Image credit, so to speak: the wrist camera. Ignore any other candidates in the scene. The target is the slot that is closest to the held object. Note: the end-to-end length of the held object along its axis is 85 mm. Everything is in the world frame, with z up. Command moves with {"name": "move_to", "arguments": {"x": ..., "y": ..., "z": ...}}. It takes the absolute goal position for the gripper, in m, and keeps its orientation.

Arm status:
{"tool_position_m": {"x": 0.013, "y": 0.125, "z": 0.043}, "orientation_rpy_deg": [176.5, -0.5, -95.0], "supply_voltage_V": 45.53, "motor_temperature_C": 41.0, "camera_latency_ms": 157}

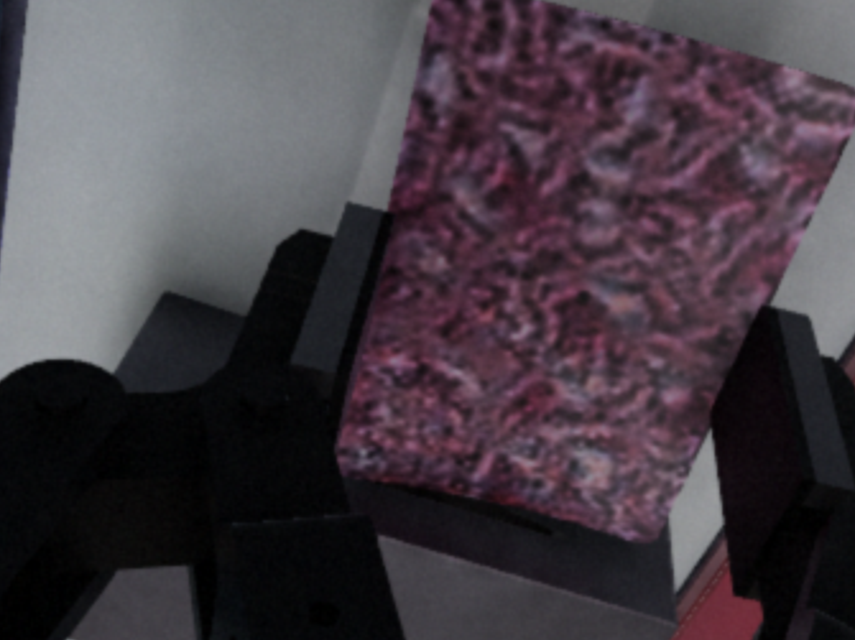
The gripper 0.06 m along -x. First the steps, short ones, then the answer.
Now at {"x": 0.013, "y": 0.125, "z": 0.043}
Move by {"x": -0.060, "y": 0.000, "z": 0.000}
x: 0.013 - 0.060 = -0.047
y: 0.125 + 0.000 = 0.125
z: 0.043 + 0.000 = 0.043
So: {"name": "move_to", "arguments": {"x": -0.047, "y": 0.125, "z": 0.043}}
